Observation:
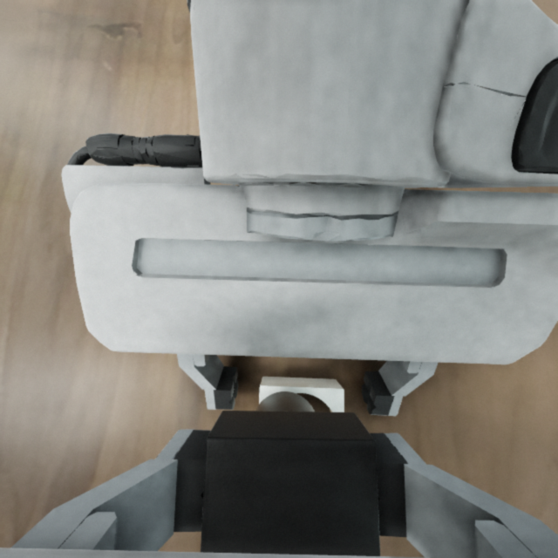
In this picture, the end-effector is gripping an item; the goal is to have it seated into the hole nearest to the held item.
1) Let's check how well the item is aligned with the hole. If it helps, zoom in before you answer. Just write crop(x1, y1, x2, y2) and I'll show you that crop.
crop(140, 288, 410, 558)
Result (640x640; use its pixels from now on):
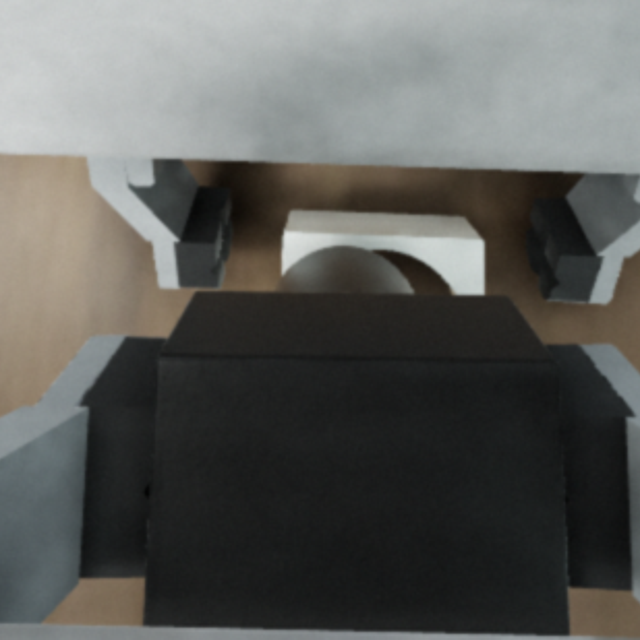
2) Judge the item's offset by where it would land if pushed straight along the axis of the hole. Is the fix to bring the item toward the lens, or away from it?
Away from the lens, 5 mm.
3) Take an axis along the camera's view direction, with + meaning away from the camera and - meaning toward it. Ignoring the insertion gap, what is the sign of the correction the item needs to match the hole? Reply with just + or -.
+
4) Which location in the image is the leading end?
[343, 327]
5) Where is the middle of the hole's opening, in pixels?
[381, 345]
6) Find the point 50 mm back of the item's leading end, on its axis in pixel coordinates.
[350, 515]
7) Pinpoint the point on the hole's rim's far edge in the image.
[392, 445]
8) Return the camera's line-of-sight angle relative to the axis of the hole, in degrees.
26°
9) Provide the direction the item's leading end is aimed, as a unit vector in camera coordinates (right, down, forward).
[0.01, 0.14, 0.99]
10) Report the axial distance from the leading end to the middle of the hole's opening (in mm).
1 mm
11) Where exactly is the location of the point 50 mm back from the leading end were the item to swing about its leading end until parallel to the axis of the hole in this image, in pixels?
[349, 507]
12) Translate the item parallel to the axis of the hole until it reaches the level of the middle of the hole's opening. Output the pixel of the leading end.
[342, 324]
